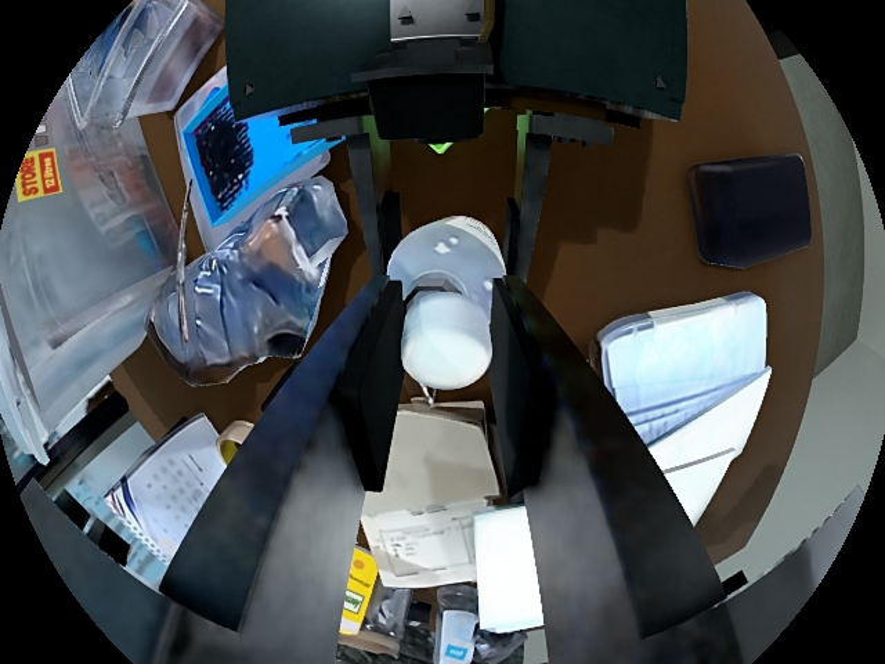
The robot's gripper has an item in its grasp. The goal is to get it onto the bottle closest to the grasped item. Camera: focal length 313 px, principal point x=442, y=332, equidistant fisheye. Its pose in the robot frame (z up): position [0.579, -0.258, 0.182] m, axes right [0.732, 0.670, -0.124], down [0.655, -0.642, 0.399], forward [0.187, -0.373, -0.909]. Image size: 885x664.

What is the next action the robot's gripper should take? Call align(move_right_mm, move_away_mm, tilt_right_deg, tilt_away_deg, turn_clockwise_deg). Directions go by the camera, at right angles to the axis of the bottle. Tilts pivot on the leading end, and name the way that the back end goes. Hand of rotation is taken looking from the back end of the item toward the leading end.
align(-5.0, 0.0, -11, -14, 0)
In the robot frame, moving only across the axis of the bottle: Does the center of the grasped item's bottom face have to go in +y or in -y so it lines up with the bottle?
-y
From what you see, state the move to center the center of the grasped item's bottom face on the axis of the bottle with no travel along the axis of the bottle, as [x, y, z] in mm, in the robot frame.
[-4.6, -2.0, 0.0]
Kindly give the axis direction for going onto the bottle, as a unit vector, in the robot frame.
[0.00, 0.00, -1.00]
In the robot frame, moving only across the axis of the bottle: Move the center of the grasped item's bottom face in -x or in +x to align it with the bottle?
-x
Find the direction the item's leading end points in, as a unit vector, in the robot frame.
[-0.27, 0.15, -0.95]
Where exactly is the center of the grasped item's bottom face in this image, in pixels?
x=446, y=327
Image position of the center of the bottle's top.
x=430, y=315
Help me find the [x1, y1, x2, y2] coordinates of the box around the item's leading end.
[404, 292, 488, 357]
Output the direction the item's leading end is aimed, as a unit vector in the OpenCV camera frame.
[0.02, -0.65, 0.76]
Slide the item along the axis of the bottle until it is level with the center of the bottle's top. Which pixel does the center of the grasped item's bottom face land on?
x=448, y=321
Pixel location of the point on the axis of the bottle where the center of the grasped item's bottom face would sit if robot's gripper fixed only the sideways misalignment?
x=428, y=320
